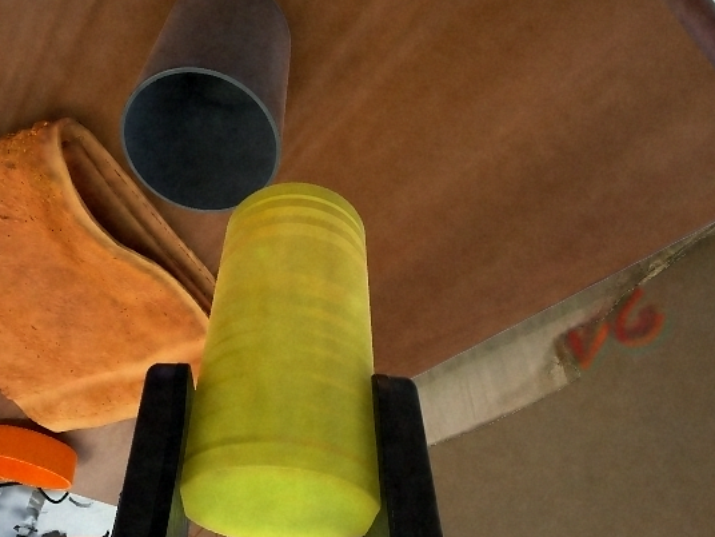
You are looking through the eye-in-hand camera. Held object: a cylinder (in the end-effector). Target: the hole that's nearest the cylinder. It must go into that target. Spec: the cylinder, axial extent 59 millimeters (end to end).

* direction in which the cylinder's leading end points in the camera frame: [0.10, -0.77, 0.63]
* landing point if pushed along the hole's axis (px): (301, 137)

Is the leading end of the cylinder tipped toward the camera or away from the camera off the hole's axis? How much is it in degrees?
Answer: away, 2°

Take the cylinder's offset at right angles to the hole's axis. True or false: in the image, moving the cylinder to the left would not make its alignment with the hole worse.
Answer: True

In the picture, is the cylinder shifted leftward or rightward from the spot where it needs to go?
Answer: It's shifted rightward.
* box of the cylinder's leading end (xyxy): [226, 181, 364, 288]
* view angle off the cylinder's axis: 40°

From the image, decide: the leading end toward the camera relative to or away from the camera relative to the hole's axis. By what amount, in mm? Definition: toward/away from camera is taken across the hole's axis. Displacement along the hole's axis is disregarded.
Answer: toward, 9.3 mm
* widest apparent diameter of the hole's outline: 156 px
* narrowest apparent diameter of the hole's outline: 131 px
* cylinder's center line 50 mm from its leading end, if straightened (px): (279, 458)
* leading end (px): (294, 240)

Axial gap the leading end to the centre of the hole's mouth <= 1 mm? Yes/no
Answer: no
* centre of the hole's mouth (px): (200, 149)
